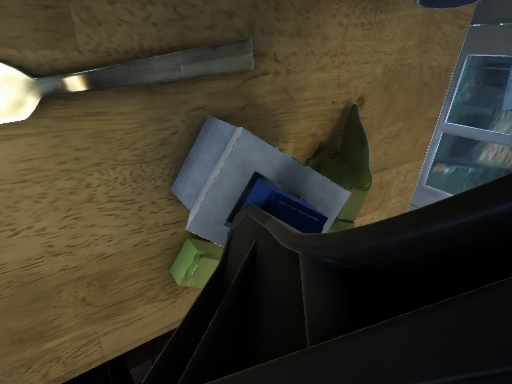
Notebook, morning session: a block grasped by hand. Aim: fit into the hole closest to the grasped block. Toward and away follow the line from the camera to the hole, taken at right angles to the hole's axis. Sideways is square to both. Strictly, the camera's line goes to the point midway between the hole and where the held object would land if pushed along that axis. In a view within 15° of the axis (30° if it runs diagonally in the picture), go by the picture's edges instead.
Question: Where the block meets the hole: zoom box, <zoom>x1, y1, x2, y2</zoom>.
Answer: <zoom>160, 130, 340, 310</zoom>
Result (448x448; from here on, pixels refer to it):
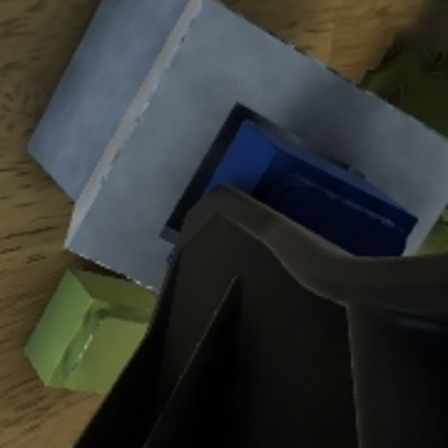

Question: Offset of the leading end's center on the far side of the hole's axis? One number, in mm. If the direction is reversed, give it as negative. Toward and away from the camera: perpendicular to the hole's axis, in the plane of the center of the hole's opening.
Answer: 0.6

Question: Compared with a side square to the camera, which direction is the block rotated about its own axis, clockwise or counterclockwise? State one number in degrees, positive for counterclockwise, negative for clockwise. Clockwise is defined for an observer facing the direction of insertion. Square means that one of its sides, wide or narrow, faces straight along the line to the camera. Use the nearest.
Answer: 23
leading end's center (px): (271, 221)
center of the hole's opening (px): (263, 205)
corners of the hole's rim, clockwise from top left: (236, 101), (366, 175), (288, 301), (158, 236)
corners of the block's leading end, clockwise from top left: (244, 118), (372, 183), (296, 313), (165, 260)
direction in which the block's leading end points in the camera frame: [-0.27, -0.30, 0.92]
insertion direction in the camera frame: [-0.14, -0.22, 0.96]
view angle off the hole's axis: 20 deg
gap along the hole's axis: 8.8 mm
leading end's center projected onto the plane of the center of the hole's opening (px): (264, 208)
